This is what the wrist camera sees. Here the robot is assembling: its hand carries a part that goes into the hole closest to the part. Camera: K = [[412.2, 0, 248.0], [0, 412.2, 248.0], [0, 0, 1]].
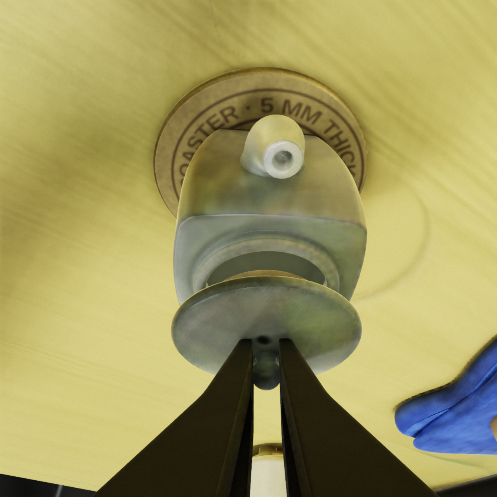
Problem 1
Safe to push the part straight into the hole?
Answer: Not yet. Shift the part 3.2 mm away from the viewer. Then push it straight in.
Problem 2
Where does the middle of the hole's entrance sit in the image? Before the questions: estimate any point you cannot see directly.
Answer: (266, 295)
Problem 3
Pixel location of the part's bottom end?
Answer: (265, 306)
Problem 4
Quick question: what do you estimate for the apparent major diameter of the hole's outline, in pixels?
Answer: 124
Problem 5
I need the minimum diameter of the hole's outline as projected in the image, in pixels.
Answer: 77
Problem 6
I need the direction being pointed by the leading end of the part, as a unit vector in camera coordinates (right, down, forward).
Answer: [0.01, -0.73, 0.68]
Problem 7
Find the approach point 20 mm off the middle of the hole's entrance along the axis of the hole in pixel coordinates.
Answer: (268, 349)
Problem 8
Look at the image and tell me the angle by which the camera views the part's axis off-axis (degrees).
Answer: 55
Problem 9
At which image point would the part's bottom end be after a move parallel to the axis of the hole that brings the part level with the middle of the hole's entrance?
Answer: (264, 289)
